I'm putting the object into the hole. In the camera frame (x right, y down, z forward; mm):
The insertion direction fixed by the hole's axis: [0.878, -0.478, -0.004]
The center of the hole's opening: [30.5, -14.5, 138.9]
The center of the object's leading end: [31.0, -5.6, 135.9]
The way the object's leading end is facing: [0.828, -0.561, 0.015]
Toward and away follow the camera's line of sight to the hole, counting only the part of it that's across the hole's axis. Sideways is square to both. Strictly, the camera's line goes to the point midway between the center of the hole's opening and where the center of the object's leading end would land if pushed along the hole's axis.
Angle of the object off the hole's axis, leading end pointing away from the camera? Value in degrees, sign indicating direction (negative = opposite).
0.9

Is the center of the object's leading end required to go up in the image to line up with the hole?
Yes

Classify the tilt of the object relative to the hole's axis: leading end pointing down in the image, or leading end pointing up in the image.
Up

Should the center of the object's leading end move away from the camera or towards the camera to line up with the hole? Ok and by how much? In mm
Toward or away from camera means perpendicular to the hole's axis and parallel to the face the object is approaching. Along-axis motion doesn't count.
3 mm away
